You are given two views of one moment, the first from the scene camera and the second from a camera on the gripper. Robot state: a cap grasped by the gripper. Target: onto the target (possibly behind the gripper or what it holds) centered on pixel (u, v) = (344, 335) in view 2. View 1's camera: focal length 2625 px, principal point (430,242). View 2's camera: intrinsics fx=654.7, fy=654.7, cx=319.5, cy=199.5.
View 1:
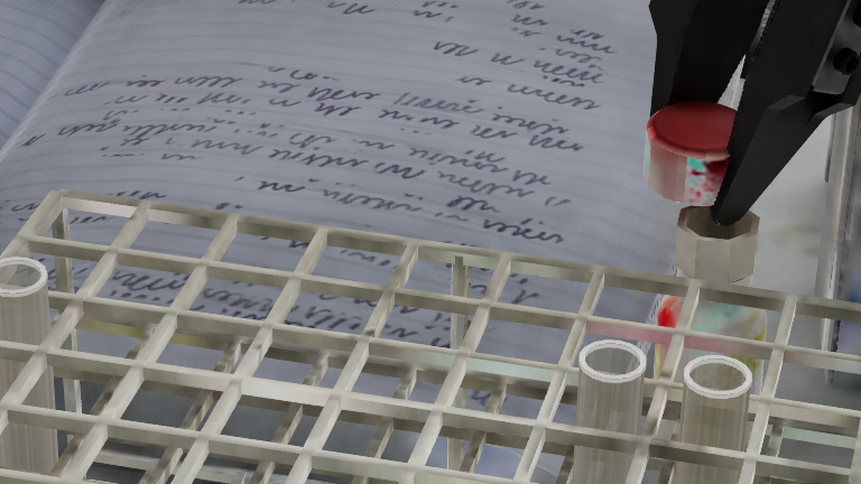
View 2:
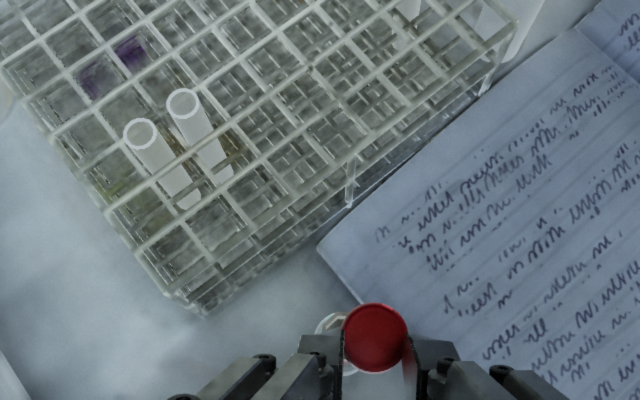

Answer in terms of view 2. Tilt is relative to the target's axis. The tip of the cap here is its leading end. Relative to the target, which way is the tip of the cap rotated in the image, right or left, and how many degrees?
Right, 2 degrees
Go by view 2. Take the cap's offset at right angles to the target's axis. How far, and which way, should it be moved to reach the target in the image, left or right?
9.7 mm left
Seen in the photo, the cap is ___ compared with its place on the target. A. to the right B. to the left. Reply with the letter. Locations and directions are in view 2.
A
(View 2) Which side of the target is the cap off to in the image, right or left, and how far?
Right, 9.7 mm
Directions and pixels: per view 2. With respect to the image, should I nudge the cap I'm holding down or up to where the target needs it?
up
